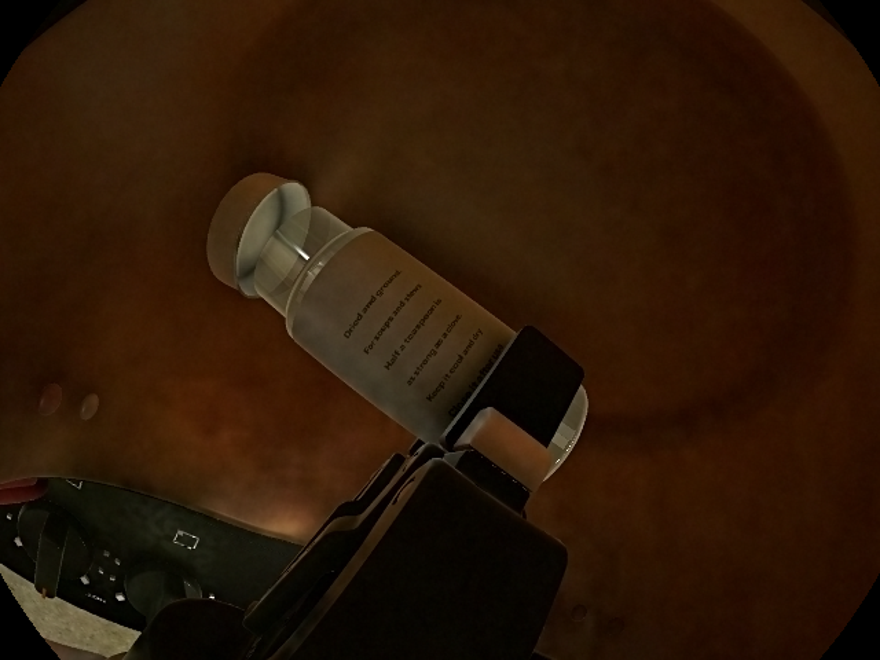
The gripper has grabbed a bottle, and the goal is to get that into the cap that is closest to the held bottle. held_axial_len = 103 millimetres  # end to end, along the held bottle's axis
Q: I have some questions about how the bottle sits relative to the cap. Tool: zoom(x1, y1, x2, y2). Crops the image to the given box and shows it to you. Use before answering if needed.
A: zoom(100, 100, 570, 570)
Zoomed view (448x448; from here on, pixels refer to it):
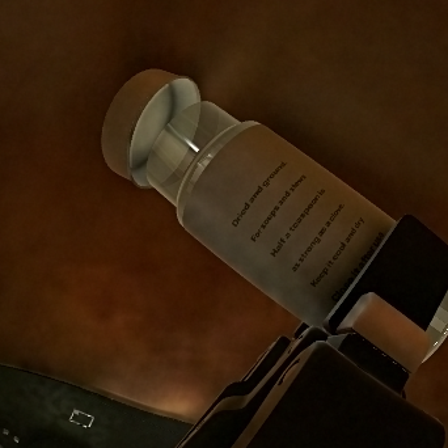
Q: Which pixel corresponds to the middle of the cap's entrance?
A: [167, 133]
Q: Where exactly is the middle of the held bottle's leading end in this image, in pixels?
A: [184, 145]
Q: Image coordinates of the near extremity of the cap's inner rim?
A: [137, 120]
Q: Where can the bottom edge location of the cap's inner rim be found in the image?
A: [145, 187]
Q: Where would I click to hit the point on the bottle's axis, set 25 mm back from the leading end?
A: [236, 186]
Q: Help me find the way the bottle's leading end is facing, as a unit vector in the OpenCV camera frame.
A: [-0.80, -0.60, 0.03]
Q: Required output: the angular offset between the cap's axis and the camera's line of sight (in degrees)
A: 59
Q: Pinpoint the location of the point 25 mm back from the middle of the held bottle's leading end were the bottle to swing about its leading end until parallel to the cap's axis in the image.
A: [245, 173]
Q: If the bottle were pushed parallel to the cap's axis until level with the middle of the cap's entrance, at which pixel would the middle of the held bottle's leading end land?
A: [174, 141]
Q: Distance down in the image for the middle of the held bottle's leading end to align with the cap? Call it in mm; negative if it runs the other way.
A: -1.5
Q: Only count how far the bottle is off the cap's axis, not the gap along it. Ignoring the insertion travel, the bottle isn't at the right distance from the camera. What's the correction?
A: Bring it closer to the camera.
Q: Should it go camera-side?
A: Yes.
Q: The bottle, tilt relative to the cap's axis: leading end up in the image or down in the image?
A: Up
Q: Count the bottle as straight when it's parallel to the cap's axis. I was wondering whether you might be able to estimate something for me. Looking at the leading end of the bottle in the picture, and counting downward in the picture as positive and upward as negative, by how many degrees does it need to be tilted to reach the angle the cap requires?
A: +12°
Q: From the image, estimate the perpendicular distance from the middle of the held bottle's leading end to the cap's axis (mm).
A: 6.8
